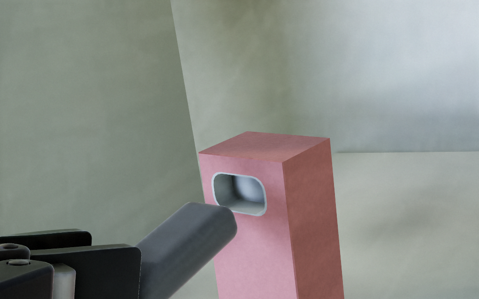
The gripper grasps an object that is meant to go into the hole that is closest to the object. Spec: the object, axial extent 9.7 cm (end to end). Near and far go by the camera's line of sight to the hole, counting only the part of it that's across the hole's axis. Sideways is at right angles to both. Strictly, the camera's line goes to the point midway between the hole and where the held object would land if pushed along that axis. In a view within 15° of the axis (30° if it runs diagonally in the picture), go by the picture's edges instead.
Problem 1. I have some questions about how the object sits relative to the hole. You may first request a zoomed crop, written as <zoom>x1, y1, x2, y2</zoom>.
<zoom>90, 79, 310, 299</zoom>
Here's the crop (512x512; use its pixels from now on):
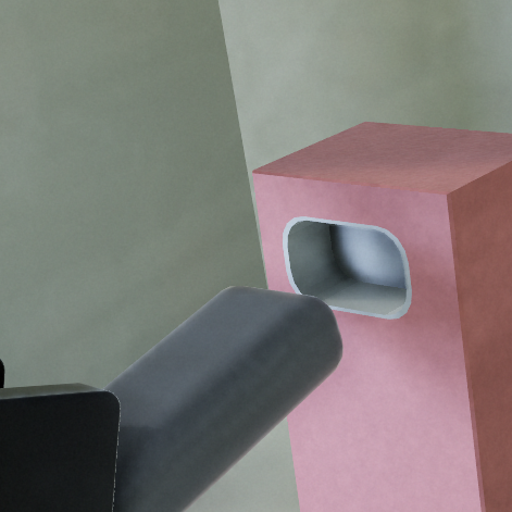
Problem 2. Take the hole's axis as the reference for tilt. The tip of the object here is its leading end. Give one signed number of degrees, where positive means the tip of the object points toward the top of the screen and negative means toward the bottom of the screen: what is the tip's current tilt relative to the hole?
10
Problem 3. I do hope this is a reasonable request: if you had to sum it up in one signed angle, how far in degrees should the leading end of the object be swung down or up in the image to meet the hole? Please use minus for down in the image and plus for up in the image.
-10°
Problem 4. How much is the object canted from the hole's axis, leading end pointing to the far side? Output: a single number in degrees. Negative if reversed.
-5
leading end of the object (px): (293, 315)
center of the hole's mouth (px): (345, 267)
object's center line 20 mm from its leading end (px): (215, 384)
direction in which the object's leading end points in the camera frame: [0.58, -0.46, 0.67]
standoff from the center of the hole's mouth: 14.7 mm
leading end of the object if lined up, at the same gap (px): (288, 297)
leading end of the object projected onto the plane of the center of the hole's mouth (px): (350, 284)
